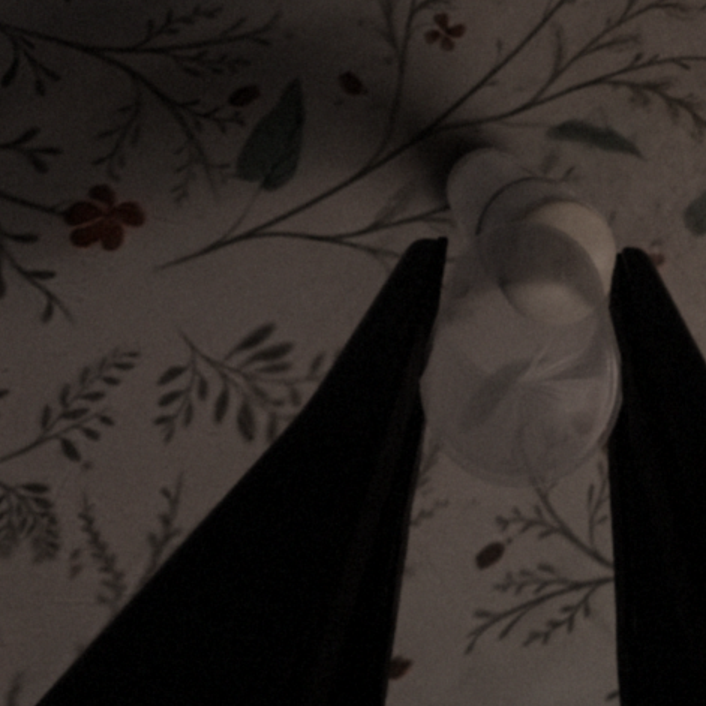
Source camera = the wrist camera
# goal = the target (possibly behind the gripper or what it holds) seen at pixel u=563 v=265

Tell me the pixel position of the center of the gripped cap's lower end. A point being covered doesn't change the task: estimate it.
[523, 303]
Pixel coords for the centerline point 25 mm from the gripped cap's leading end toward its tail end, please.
[521, 385]
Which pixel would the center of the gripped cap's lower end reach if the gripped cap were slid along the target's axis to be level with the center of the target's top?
[508, 280]
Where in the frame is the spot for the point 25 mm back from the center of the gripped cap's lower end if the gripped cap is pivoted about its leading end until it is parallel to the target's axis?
[566, 368]
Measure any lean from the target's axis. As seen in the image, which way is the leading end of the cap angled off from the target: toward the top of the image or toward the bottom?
top
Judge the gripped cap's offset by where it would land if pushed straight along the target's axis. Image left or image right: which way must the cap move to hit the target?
Image right
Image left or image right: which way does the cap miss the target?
Image left
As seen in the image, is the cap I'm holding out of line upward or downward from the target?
downward
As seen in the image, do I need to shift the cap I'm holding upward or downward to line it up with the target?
upward
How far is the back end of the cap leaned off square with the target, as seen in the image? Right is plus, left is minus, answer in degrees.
-13°
